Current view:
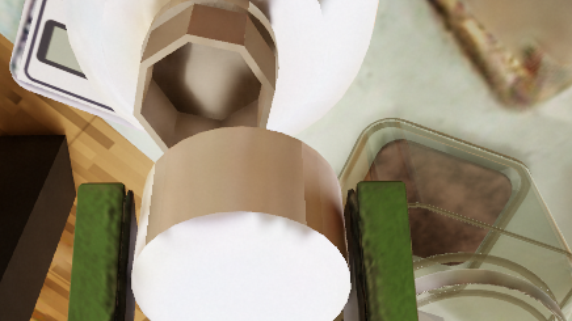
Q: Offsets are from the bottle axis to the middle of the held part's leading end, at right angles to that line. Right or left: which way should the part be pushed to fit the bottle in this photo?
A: It should be pushed to the left.
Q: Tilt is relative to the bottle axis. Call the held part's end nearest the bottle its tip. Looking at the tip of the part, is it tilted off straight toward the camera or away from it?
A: Toward
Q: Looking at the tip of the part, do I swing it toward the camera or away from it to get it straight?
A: Away
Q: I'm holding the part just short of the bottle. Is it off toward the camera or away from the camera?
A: It's off away from the camera.
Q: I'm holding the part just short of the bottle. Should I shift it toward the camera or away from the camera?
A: I should shift it toward the camera.
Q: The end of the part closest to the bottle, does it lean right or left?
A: It leans left.
